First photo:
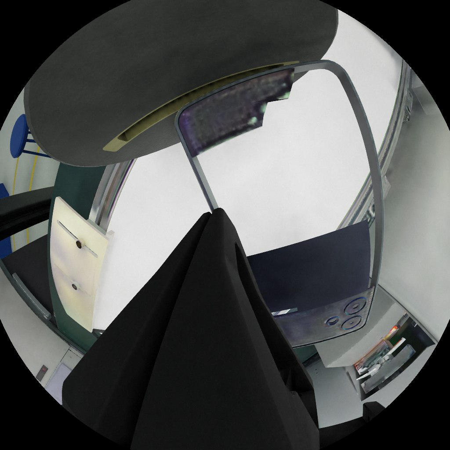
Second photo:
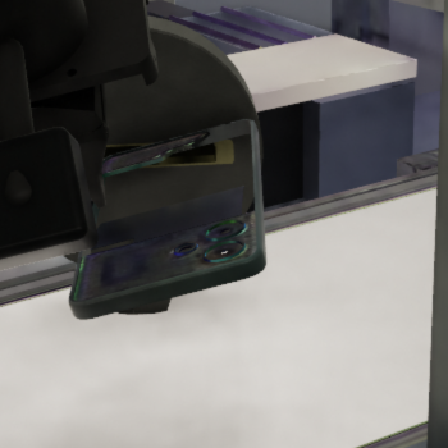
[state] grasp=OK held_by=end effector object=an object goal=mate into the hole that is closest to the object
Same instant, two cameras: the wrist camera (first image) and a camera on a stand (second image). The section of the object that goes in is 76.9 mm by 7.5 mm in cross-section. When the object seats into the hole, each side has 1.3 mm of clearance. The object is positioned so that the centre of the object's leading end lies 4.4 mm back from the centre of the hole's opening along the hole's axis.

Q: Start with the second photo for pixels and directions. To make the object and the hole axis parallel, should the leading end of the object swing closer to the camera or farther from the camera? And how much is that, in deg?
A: 0°
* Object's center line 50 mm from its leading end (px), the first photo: [303, 190]

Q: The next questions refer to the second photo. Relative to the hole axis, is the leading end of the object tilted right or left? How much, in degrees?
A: Right, 3°

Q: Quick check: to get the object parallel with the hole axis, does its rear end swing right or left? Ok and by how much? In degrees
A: Right, 3°
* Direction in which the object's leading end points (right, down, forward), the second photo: [-0.02, -0.40, 0.92]
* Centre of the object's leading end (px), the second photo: [178, 143]
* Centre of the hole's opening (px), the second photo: [133, 156]
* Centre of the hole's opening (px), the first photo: [200, 93]
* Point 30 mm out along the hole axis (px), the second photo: [133, 176]
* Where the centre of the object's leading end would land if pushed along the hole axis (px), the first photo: [250, 68]
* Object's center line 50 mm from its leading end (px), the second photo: [175, 178]

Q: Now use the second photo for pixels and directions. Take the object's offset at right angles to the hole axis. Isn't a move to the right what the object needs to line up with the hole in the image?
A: No

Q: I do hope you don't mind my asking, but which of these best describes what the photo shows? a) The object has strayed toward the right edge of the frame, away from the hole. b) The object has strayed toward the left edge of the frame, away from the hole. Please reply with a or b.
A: a
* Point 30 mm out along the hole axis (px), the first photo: [232, 152]
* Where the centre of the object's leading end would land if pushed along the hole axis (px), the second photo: [178, 140]

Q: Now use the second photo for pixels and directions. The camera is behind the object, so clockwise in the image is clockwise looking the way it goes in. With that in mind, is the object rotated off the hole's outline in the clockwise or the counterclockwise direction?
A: It's rotated off in the counterclockwise direction.

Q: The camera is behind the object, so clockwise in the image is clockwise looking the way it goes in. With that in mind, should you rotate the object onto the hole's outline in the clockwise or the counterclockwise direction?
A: Rotate it in the clockwise direction.

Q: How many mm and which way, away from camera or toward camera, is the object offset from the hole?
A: 7 mm toward the camera.

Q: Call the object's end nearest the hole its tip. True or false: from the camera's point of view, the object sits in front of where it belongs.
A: True
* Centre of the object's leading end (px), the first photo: [255, 76]
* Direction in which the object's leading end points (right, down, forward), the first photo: [-0.38, -0.88, -0.27]
